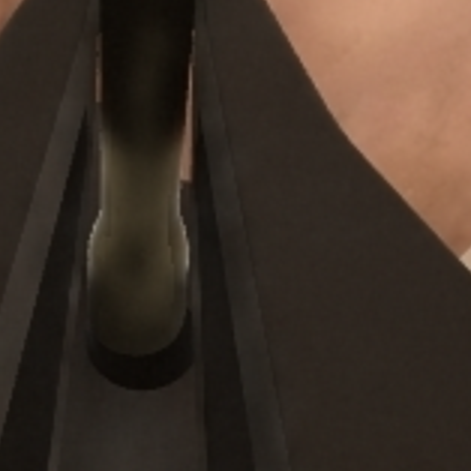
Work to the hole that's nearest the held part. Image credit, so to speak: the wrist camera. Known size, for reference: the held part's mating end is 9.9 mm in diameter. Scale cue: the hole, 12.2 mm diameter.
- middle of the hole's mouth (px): (141, 335)
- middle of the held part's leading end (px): (136, 318)
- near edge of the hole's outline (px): (137, 390)
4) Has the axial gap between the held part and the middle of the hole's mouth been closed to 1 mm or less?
no
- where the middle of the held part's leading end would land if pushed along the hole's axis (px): (133, 349)
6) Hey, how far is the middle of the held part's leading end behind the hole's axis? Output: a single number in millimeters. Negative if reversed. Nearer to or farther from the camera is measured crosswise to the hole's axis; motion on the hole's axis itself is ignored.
-1.7
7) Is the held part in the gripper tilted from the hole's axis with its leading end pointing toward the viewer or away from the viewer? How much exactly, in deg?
7 deg toward
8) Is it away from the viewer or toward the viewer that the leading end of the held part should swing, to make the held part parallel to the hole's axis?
away
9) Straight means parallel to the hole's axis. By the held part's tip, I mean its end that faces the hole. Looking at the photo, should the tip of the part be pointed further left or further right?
It should be pointed further left.
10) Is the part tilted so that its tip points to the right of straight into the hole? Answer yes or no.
yes
